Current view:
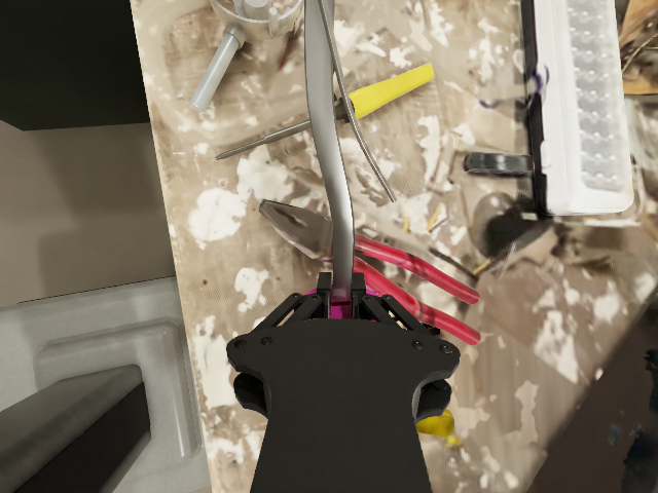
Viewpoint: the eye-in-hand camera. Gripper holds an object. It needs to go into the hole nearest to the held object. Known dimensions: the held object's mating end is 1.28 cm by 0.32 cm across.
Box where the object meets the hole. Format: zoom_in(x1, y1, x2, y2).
zoom_in(290, 230, 400, 340)
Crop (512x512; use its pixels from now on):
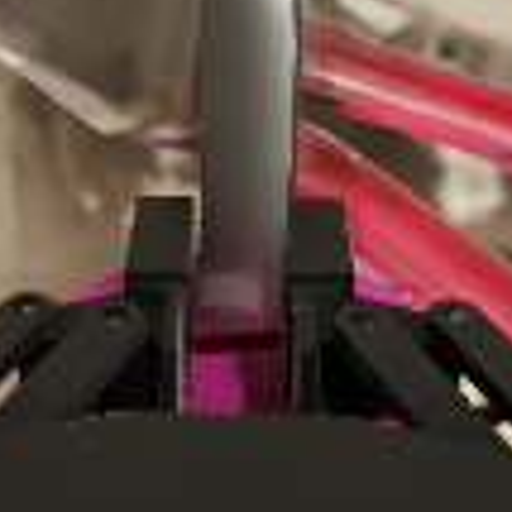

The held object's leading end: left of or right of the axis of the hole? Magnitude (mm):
0.1 mm right

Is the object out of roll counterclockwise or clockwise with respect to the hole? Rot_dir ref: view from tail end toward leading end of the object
clockwise

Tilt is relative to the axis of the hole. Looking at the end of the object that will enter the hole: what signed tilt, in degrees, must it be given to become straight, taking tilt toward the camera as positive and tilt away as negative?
7°

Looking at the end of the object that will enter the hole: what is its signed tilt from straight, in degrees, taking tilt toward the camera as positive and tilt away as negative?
-7°

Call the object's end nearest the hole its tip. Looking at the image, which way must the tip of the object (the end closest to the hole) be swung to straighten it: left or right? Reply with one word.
left

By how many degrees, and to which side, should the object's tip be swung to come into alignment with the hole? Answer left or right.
3 degrees, left

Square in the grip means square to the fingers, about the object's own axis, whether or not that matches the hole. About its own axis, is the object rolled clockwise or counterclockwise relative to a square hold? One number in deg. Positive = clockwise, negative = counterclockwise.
4

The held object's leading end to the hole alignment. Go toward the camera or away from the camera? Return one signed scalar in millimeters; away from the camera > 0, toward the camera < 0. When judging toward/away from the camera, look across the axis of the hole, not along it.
3.9

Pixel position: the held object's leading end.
(241,322)

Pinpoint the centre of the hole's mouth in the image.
(240,342)

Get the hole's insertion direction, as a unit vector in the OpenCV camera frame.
[0.01, 0.94, 0.33]

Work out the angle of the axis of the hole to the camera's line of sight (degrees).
59

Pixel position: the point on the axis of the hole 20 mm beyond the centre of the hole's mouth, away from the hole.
(241,211)

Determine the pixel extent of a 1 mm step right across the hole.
7.2

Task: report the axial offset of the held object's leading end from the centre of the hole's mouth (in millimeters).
5.5

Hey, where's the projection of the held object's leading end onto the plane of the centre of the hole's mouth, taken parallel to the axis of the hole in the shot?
(241,357)

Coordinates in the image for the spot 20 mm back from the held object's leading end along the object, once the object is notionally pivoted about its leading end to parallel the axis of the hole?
(242,185)
